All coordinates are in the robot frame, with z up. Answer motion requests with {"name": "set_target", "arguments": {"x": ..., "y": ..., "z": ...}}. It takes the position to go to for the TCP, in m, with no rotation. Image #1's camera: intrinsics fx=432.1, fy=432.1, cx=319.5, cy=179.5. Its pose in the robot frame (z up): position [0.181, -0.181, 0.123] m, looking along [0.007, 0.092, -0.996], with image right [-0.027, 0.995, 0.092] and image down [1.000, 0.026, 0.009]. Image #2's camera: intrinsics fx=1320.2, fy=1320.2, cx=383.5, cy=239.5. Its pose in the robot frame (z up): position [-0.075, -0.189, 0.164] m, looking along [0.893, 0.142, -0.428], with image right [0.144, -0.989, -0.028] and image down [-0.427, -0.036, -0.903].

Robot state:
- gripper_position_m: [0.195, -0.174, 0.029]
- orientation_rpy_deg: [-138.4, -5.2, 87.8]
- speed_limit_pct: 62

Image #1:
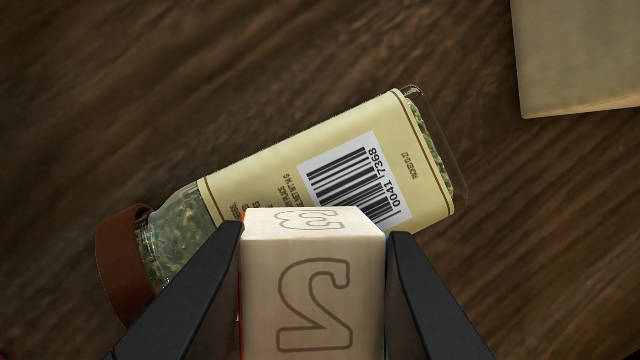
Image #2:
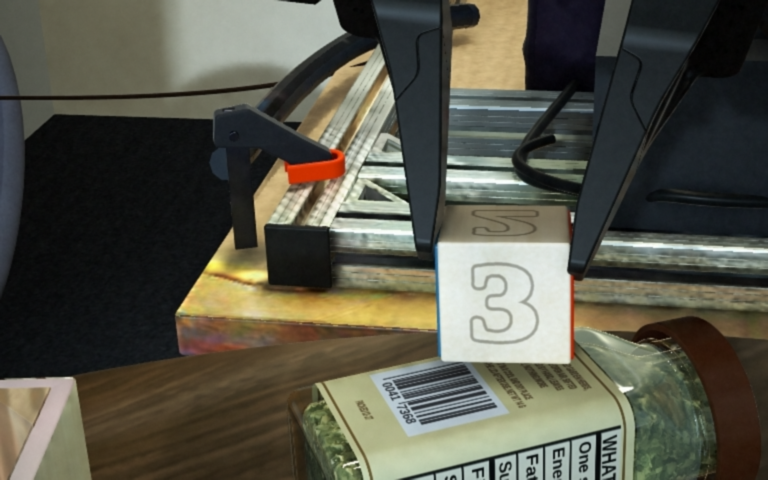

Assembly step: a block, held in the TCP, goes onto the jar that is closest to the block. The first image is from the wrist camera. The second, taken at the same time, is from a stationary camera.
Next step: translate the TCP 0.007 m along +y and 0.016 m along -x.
{"name": "set_target", "arguments": {"x": 0.179, "y": -0.167, "z": 0.029}}
